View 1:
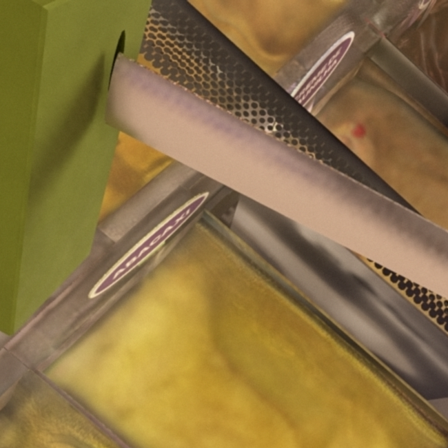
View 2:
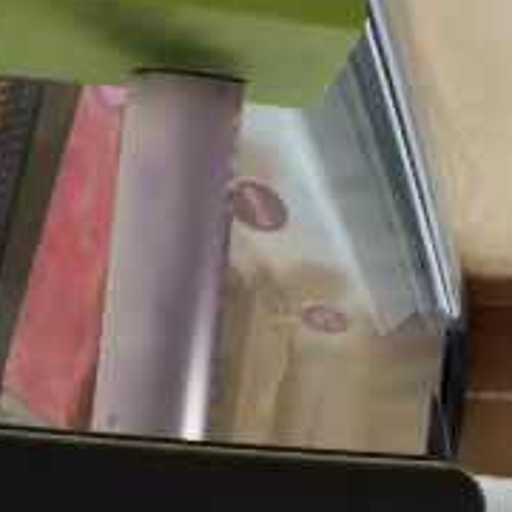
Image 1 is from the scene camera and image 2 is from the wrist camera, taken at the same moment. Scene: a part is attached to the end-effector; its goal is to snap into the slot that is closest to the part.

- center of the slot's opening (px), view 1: [116, 69]
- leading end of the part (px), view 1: [111, 89]
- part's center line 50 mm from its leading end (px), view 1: [346, 213]
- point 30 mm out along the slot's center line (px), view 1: [253, 152]
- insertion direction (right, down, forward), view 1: [-0.85, -0.50, -0.14]
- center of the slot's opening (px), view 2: [190, 76]
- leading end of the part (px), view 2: [186, 77]
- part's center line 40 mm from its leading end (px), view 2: [158, 360]
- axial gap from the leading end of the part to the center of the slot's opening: 2.3 mm
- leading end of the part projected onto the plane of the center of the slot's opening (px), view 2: [188, 63]
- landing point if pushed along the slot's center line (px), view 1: [100, 82]

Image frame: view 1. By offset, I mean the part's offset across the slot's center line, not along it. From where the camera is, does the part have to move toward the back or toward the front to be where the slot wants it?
back

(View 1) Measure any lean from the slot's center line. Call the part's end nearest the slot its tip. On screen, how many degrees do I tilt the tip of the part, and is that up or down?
3°, up

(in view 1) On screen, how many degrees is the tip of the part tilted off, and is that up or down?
3°, down

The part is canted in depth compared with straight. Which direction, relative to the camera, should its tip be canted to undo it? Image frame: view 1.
Away from the camera

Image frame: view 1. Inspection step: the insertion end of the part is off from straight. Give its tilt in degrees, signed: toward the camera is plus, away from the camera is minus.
4°

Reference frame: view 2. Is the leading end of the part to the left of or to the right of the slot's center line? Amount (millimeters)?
left, 0.6 mm
